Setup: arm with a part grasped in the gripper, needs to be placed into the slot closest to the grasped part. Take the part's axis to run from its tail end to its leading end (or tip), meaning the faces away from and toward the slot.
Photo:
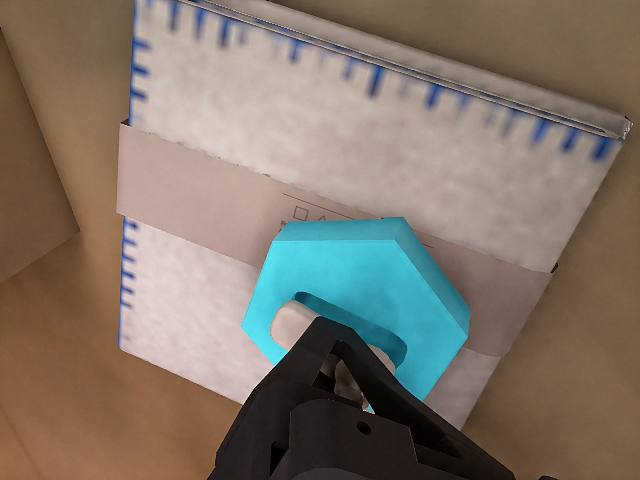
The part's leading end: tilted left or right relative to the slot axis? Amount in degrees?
Right, 8 deg
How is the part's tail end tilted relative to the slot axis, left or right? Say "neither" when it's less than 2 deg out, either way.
Left
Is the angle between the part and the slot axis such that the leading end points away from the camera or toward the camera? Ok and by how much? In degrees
Away, 3 deg
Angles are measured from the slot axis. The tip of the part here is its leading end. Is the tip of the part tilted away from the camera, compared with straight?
Yes
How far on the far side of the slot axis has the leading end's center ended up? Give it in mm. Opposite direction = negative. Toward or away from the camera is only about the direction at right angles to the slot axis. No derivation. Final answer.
0
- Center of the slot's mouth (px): (345, 332)
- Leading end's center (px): (335, 344)
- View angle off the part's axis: 39 deg
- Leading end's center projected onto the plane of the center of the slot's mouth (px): (341, 330)
